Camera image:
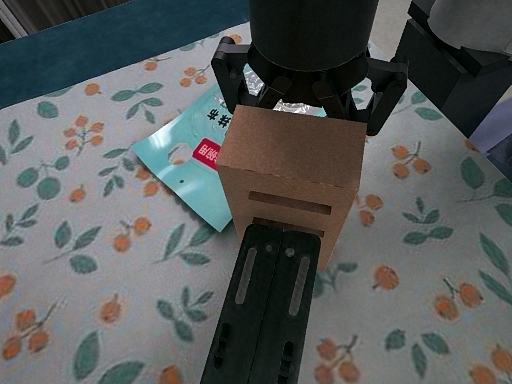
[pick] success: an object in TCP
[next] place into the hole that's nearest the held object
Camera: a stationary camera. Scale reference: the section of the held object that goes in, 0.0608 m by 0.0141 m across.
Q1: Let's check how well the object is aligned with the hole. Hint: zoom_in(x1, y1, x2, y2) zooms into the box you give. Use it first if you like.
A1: zoom_in(180, 134, 430, 384)
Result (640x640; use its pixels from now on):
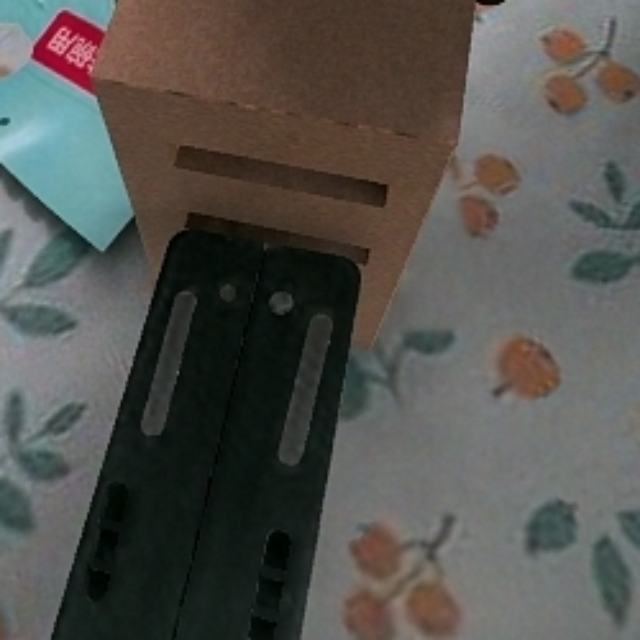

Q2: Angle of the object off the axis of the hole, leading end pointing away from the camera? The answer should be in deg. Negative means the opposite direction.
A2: 2
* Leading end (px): [267, 251]
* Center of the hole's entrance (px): [273, 237]
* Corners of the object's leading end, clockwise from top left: [181, 227], [355, 258], [353, 275], [187, 245]
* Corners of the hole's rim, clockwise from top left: [180, 209], [371, 248], [366, 265], [184, 227]
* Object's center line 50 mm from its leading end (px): [231, 406]
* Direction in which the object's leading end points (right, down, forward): [0.25, -0.84, 0.48]

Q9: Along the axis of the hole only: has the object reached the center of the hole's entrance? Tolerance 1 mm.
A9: No
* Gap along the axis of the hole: 6.0 mm
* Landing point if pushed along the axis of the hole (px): [271, 234]
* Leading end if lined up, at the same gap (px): [269, 254]
